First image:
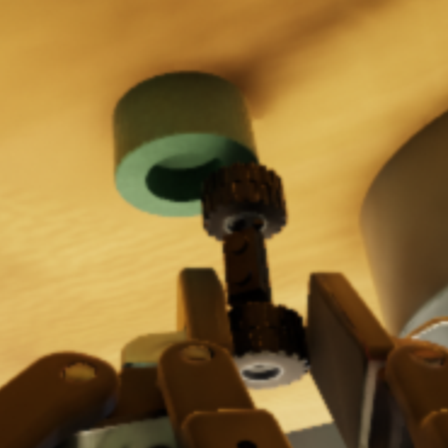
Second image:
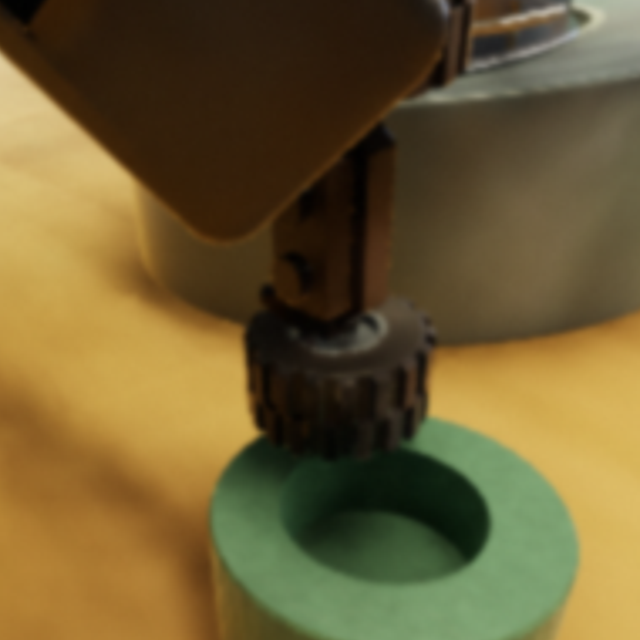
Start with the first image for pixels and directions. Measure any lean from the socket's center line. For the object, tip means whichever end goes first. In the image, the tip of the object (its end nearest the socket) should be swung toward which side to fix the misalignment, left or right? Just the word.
left
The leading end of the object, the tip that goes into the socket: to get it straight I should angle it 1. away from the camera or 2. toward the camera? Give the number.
2
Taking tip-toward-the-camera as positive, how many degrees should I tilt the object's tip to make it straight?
2 degrees
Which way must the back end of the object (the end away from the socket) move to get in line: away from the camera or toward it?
Away from the camera
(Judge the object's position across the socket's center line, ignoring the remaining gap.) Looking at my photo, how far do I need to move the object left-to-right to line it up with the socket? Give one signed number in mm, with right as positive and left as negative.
-13.3 mm
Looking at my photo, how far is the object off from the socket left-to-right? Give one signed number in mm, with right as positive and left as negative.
+13.3 mm
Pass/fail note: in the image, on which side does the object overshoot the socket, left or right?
Right
